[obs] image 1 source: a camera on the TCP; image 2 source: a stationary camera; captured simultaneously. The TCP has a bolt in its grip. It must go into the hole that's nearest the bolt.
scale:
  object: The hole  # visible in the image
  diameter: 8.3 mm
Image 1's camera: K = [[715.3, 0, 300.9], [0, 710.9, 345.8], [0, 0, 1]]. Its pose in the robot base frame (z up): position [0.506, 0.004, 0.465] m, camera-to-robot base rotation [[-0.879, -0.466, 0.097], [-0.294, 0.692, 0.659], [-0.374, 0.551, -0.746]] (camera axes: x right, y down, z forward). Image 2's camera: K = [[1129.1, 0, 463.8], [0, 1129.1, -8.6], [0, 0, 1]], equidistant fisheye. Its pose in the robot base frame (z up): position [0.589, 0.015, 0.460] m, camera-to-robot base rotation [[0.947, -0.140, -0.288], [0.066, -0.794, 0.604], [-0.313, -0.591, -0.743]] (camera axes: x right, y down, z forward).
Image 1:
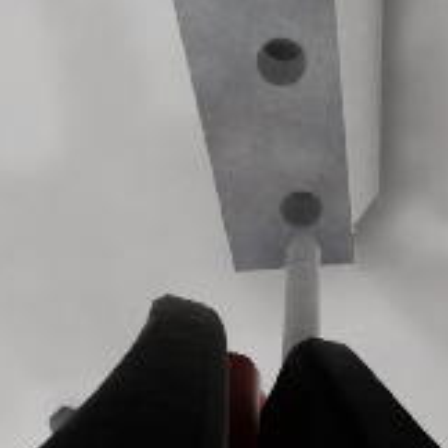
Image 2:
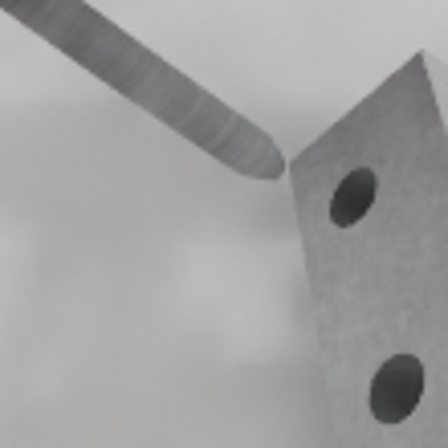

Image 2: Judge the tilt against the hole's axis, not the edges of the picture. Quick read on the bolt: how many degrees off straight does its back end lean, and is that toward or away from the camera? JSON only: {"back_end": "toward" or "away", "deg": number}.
{"back_end": "away", "deg": 4}

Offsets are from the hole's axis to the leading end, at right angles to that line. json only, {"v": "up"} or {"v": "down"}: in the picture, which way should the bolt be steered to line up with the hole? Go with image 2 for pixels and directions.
{"v": "up"}

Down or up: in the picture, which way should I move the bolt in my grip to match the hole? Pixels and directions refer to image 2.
up

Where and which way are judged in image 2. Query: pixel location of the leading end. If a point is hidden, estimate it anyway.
x=279, y=171

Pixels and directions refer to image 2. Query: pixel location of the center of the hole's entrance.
x=353, y=197

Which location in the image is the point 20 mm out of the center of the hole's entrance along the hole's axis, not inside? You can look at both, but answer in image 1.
x=298, y=273

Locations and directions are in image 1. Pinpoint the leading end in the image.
x=303, y=237

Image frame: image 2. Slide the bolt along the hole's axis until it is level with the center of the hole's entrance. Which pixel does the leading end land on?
x=349, y=212

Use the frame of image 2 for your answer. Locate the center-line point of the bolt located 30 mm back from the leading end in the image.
x=77, y=30

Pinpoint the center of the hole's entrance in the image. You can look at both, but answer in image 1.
x=301, y=209

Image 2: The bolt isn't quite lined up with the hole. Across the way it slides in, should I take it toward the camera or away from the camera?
away

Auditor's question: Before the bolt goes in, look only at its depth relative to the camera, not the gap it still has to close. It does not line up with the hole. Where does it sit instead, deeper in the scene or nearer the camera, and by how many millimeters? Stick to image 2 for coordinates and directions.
Nearer the camera, 1.0 mm

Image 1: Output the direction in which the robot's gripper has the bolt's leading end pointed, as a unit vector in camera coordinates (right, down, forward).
[0.02, -0.77, 0.64]

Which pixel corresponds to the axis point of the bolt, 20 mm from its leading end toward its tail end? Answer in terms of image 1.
x=301, y=318

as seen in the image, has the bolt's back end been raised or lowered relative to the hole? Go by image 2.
it's been raised.

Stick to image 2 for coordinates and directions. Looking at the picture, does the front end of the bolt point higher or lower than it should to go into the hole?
lower

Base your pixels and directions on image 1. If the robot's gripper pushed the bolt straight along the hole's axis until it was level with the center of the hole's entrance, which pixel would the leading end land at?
x=305, y=201

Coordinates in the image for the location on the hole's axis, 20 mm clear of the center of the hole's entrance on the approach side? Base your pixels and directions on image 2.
x=232, y=125
